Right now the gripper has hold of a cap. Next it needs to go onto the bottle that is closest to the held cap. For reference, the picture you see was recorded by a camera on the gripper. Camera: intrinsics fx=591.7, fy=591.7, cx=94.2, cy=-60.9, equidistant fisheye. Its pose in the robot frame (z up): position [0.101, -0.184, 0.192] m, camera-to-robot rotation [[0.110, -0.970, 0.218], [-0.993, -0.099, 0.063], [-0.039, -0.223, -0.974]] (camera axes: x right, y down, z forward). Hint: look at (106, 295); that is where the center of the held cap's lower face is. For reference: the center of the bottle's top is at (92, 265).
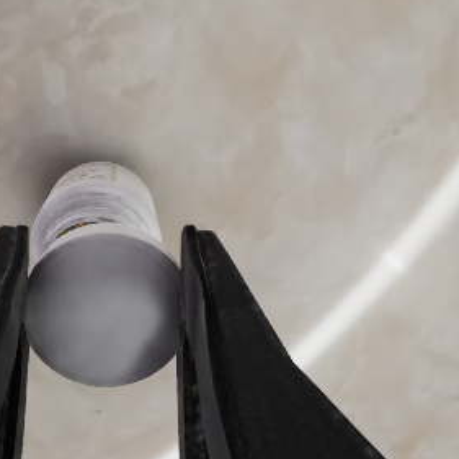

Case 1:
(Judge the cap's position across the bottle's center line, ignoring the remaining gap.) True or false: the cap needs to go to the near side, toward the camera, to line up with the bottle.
False

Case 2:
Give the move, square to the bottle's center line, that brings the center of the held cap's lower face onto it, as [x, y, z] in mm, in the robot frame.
[-3.6, 3.4, 0.0]

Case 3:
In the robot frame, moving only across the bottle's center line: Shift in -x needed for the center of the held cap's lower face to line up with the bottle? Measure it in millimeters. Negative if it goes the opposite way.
4

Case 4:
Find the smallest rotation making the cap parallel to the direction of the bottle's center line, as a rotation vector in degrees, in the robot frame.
[0, -7, 0]

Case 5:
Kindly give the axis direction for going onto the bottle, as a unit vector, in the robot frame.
[0.00, 0.00, -1.00]

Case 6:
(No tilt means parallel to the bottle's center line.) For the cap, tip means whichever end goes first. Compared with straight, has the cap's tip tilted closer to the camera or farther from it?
Farther from the camera.

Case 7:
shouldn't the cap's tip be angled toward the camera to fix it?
yes
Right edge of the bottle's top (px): (146, 269)
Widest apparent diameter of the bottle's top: 105 px
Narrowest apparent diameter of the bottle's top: 94 px
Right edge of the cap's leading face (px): (184, 300)
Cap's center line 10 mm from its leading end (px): (106, 309)
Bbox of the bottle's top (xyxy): [39, 217, 145, 311]
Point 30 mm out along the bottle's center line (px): (85, 315)
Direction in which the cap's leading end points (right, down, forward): [0.03, 0.34, 0.94]
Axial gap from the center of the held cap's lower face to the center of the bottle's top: 27 mm
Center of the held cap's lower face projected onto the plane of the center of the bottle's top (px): (109, 253)
